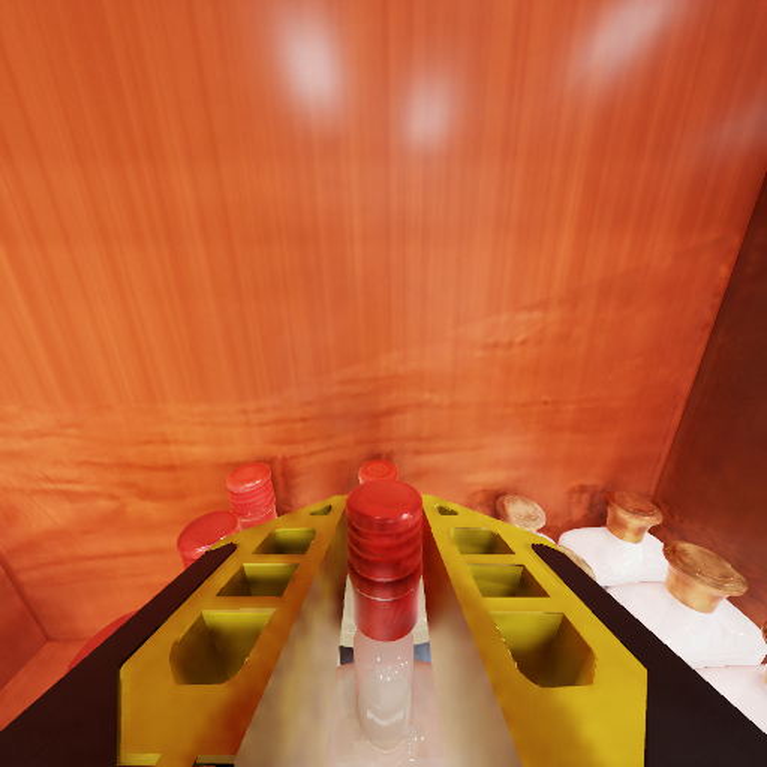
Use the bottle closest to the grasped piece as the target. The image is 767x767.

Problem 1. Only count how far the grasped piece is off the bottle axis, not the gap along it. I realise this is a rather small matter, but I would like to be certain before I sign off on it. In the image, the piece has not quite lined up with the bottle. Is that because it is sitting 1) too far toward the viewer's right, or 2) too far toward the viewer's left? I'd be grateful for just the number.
1

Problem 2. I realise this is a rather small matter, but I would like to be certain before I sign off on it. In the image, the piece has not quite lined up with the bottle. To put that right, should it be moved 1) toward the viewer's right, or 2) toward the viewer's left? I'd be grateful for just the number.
2

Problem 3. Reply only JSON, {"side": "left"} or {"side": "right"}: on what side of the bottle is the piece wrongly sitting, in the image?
{"side": "right"}

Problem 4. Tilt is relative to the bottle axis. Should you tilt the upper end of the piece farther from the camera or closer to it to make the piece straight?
closer

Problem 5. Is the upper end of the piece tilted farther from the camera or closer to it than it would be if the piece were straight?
farther

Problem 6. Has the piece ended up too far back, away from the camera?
Yes
